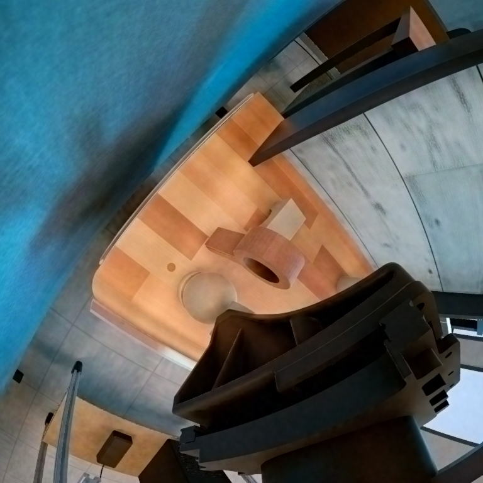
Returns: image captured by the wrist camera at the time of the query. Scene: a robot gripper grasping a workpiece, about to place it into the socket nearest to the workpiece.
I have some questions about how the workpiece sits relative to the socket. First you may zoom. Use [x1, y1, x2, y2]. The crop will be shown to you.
[230, 230, 360, 360]
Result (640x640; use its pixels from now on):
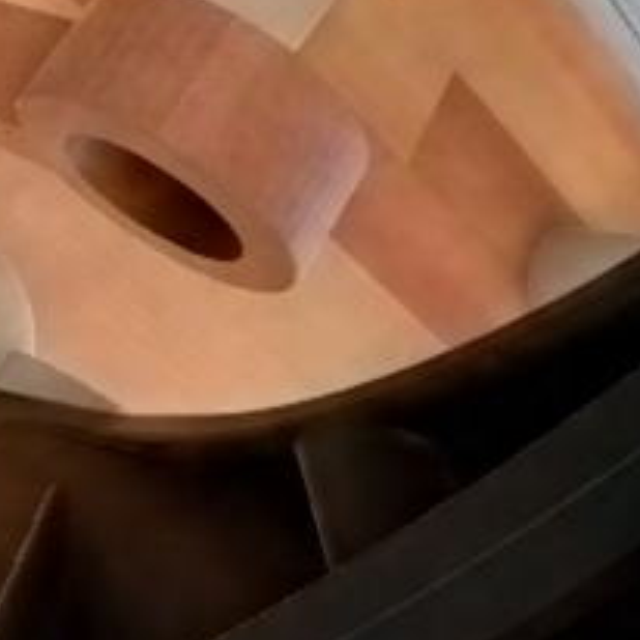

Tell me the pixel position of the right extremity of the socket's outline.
[240, 258]

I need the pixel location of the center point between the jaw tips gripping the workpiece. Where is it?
[43, 464]

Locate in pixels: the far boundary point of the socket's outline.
[139, 224]

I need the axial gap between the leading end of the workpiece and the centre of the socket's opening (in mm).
32.2

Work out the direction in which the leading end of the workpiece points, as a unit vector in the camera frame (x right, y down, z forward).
[0.55, -0.76, 0.35]

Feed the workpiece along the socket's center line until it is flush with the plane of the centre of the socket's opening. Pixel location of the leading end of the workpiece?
[215, 224]

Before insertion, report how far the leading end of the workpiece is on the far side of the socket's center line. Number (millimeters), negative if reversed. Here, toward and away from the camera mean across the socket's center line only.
-7.8

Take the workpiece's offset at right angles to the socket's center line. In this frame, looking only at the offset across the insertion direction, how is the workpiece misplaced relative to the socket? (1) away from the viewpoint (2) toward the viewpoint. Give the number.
2

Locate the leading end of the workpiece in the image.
[95, 406]
